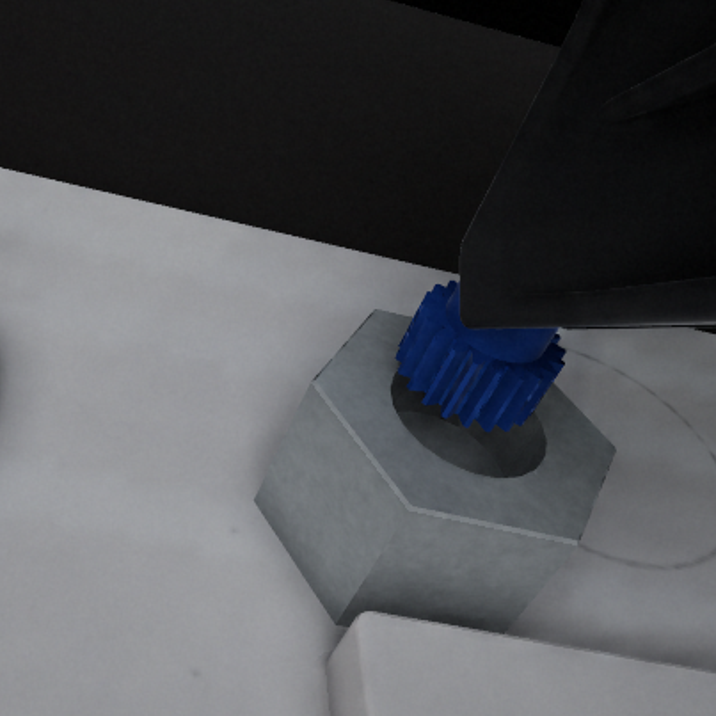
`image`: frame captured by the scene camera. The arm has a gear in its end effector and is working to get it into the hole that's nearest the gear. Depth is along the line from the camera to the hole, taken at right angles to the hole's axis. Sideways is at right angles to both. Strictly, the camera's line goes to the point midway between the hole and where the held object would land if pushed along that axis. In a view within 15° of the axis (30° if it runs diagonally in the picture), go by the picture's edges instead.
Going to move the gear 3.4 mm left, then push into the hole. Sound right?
Not yet. That move goes the wrong way. Shift the gear 3.4 mm right. Then push it straight in.
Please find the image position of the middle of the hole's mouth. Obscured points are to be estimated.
(468, 414)
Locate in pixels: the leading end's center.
(463, 379)
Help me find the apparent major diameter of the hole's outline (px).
170
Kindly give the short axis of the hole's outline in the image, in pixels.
97
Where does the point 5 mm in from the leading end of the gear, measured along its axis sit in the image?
(477, 355)
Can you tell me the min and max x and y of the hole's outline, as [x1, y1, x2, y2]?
[390, 357, 546, 477]
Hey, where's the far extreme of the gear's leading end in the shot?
(484, 347)
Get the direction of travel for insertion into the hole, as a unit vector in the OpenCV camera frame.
[-0.25, 0.71, 0.65]
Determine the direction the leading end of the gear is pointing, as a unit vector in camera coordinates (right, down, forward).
[-0.25, 0.72, 0.64]
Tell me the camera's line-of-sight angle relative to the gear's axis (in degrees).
56
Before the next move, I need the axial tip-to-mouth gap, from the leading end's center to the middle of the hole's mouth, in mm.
4.4
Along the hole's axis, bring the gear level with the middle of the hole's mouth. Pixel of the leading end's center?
(451, 399)
